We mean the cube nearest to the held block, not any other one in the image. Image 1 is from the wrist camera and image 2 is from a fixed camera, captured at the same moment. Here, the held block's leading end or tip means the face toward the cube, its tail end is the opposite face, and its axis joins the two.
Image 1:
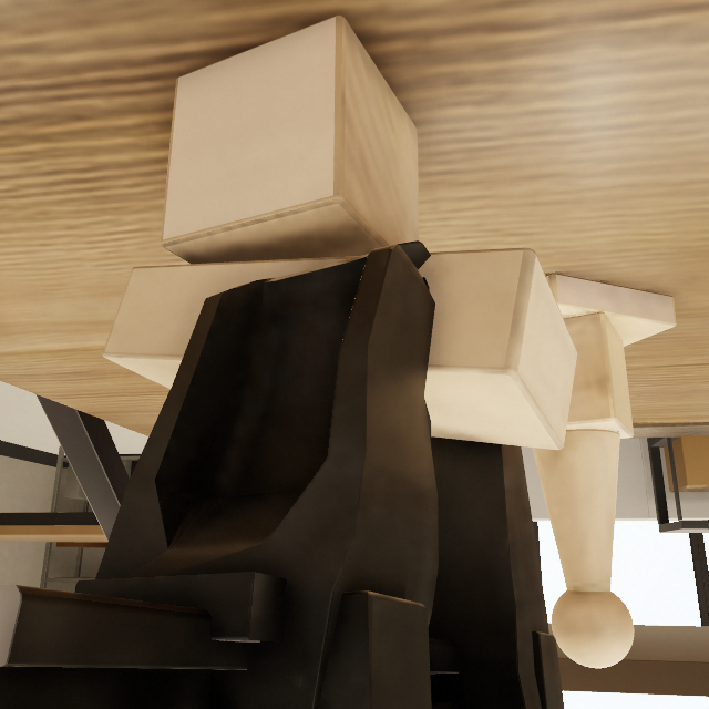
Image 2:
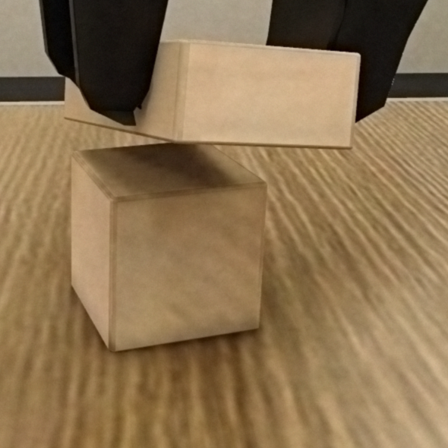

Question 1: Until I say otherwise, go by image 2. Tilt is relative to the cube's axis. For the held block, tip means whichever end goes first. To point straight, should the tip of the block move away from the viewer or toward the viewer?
away
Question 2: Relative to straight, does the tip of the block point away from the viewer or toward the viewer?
toward
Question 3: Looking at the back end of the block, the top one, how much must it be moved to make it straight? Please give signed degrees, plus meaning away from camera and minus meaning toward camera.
-12°
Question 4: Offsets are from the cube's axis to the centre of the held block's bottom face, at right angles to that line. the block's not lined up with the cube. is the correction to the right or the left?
to the left
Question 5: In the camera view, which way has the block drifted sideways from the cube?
To the right
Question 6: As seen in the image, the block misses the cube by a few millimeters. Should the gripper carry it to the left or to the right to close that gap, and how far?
To the left, 3.9 mm
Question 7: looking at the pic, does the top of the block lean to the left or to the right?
right
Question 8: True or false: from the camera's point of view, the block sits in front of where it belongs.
True
